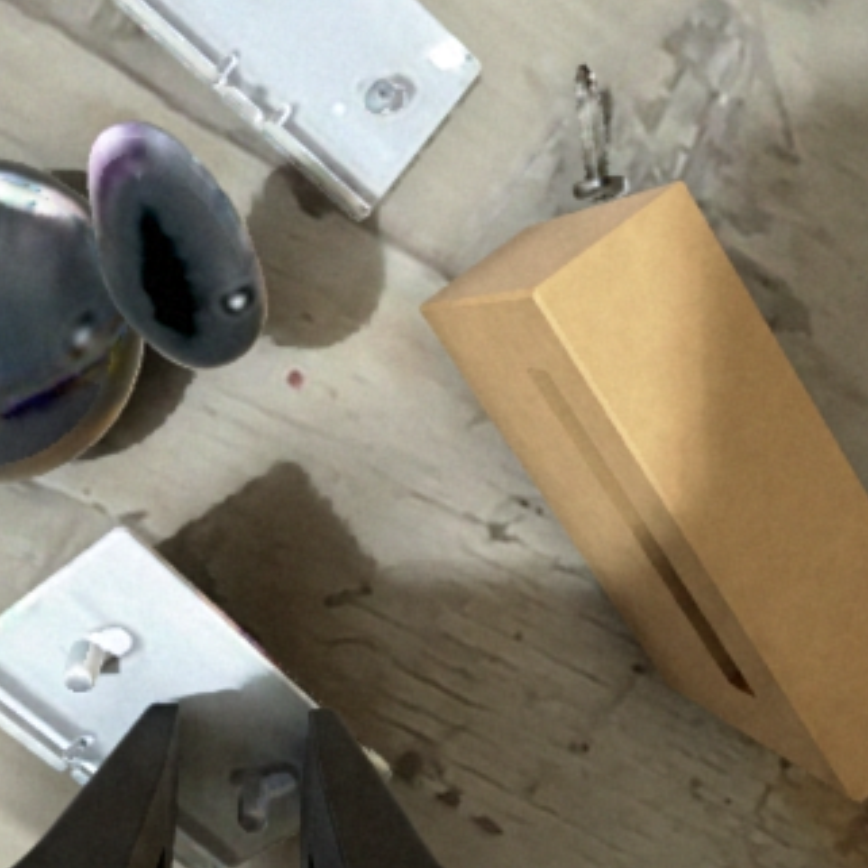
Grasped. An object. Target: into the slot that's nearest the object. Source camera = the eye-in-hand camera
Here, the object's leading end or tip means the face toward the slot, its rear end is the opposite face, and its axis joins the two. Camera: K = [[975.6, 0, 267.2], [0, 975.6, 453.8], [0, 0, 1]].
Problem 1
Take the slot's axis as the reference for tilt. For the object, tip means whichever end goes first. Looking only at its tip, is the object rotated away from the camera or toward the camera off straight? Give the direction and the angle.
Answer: Toward the camera, 21°
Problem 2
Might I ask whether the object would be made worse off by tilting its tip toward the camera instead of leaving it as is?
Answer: Yes
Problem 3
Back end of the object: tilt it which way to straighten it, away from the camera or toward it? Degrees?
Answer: Toward the camera, 21°
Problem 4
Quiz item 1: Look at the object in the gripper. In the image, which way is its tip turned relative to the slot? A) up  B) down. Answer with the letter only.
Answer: B
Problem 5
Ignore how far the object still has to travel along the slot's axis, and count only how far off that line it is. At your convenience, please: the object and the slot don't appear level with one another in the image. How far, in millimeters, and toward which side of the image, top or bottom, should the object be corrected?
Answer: Toward the bottom, 13.7 mm
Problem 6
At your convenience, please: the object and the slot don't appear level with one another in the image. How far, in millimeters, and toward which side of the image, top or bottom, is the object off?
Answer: Toward the top, 13.7 mm
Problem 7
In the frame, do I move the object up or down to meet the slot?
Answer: down
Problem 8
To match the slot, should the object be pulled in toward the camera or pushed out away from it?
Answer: Pushed out
